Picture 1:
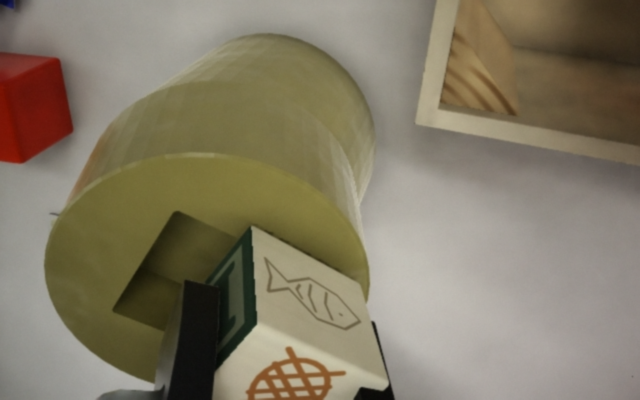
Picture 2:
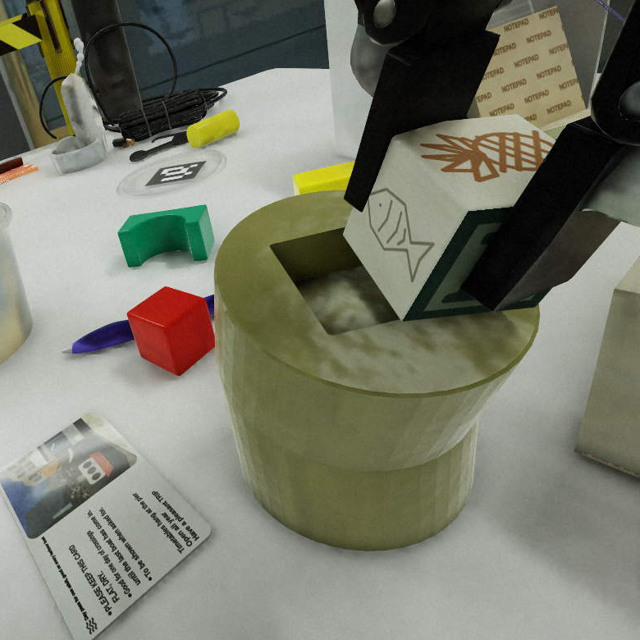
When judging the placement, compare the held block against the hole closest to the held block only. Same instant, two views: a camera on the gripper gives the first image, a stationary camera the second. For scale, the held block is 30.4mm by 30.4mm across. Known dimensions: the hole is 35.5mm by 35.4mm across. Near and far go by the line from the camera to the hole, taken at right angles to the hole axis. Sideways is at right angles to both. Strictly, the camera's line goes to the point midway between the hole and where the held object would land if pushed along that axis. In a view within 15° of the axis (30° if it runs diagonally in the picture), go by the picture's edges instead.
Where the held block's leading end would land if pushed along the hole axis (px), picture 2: (421, 287)

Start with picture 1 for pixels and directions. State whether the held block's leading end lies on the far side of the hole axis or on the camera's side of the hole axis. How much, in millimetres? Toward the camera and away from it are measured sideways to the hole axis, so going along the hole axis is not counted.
5.2 mm to the camera's side

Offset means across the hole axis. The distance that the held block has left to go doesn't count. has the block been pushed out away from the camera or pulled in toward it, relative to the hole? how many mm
pulled in toward the camera, 5.2 mm
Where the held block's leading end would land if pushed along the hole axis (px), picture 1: (269, 280)
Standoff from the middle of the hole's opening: 6.5 mm

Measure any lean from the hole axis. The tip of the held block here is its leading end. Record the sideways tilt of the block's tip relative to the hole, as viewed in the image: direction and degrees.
Left, 4°

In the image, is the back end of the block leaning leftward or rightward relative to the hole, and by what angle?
Rightward, 4°

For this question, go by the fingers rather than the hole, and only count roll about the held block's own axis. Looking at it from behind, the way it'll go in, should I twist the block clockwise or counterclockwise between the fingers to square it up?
counterclockwise

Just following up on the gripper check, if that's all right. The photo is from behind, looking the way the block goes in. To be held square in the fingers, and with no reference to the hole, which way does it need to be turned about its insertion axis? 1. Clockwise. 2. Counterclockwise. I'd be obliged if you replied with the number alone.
2
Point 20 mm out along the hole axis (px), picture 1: (200, 358)
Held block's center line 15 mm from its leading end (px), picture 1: (272, 347)
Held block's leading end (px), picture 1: (268, 299)
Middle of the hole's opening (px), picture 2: (360, 270)

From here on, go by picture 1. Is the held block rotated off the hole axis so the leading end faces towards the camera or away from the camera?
Away

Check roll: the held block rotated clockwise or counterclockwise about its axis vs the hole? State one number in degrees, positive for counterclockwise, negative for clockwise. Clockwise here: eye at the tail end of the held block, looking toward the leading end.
-5

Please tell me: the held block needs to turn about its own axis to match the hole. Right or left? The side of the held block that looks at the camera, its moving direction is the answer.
Left
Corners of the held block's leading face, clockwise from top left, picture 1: (250, 222), (361, 282), (284, 365), (174, 317)
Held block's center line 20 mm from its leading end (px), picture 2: (469, 200)
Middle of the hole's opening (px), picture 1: (210, 292)
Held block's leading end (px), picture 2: (429, 268)
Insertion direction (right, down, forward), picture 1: [-0.04, -0.57, 0.82]

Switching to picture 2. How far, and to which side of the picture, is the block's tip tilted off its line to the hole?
5° to the left

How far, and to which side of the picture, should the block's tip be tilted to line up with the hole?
5° to the right
